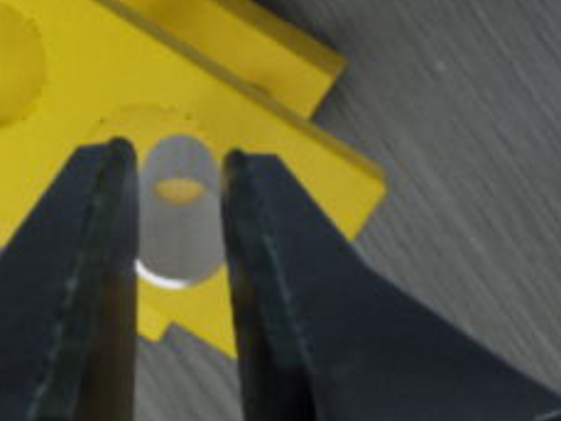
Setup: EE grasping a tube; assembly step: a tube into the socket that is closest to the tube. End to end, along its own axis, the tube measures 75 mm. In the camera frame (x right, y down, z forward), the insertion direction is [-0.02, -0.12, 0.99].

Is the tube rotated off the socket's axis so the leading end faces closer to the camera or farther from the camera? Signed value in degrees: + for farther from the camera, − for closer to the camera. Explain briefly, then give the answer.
If it were straight, the tube would be seen about 18° from end-on
It's seen about 5° from end-on
Its back end leans 18 - 5 = 13° closer to the camera, so its leading end points farther from the camera
Final answer: 13
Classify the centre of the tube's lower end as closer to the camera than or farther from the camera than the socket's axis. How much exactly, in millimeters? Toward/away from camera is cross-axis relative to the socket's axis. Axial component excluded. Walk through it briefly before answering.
Leading end at (179, 168), socket at (147, 171)
Gap along the axis ≈ 4.6 mm
Pushed straight in, it lands at (179, 159)
Its miss has a component of 12.9 px closer to the camera
Scale that way ≈ 5.99 px/mm
Offset = 12.9 / 5.99 = 2.2 mm
Final answer: Closer, 2.2 mm
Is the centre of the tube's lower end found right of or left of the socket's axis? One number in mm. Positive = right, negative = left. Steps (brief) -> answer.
Leading end at (179, 168), socket at (147, 171)
Gap along the axis ≈ 4.6 mm
Pushed straight in, it lands at (179, 159)
Its miss has a component of 31.9 px right
Scale that way ≈ 6.19 px/mm
Offset = 31.9 / 6.19 = 5.2 mm
Final answer: 5.2
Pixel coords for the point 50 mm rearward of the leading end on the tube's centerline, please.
(178, 203)
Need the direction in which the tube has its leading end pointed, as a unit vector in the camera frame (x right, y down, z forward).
[-0.03, 0.11, 0.99]
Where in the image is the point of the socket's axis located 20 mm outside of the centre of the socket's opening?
(143, 213)
